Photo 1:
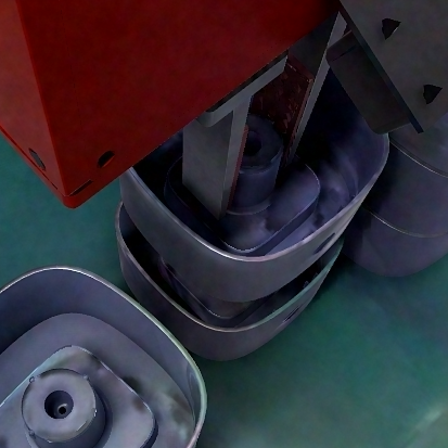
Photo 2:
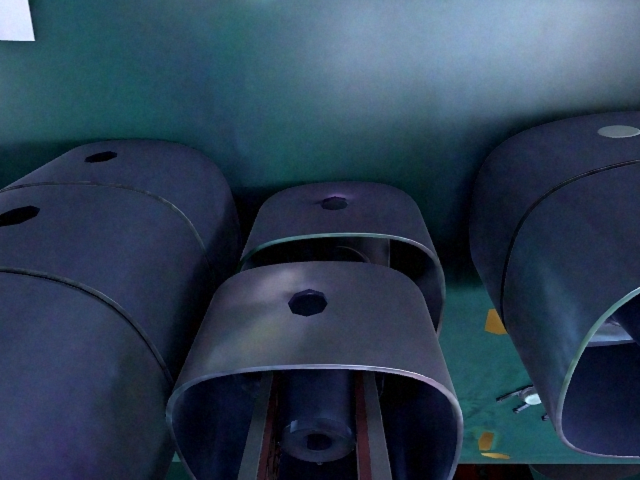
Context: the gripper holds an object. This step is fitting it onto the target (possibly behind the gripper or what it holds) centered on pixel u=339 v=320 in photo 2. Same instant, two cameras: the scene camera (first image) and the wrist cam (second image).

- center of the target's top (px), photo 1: (228, 223)
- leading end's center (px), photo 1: (236, 193)
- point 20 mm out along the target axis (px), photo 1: (233, 198)
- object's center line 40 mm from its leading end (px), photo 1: (249, 138)
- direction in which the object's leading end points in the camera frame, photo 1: [0.03, 0.31, 0.95]
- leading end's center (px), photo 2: (320, 345)
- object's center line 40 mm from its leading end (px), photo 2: (316, 450)
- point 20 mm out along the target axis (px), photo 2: (339, 361)
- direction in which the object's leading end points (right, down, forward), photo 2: [0.03, -0.53, 0.84]
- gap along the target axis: 8 mm
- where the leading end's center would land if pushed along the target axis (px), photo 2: (321, 328)
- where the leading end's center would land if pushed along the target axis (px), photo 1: (234, 204)

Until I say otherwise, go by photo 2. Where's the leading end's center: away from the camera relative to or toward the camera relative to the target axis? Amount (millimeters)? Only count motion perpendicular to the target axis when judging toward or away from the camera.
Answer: away, 5 mm

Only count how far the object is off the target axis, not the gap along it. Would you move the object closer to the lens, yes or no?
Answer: Yes

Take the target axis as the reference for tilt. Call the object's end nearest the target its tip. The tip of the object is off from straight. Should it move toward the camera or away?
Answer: toward

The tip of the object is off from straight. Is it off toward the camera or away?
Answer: away

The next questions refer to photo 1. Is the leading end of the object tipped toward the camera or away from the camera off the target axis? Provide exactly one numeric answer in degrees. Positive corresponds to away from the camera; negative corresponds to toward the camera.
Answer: 2

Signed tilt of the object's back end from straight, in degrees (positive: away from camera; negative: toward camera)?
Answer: -2°

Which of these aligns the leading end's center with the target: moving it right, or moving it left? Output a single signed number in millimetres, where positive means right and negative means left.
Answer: -1
